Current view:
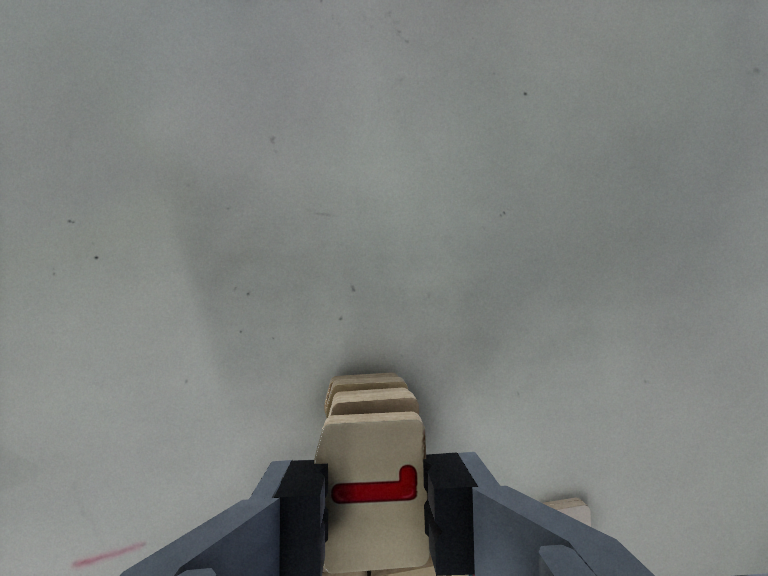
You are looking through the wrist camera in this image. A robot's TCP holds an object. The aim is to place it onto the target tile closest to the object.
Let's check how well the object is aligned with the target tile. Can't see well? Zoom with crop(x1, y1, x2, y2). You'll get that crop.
crop(250, 336, 490, 576)
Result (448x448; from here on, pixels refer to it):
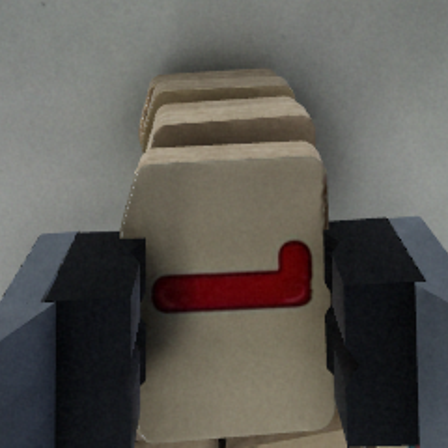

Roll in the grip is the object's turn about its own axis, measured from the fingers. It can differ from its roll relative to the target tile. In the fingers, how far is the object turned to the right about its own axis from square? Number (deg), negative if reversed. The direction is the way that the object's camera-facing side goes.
-1

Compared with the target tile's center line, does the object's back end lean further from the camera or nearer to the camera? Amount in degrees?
5 degrees nearer

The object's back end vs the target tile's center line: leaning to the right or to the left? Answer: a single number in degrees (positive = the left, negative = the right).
4

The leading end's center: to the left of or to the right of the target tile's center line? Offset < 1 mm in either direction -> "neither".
left
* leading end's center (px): (226, 270)
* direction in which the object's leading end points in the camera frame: [-0.06, 0.06, 1.00]
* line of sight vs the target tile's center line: 32 degrees
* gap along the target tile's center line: 8.7 mm
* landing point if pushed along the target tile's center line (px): (221, 234)
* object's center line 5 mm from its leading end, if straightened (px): (229, 295)
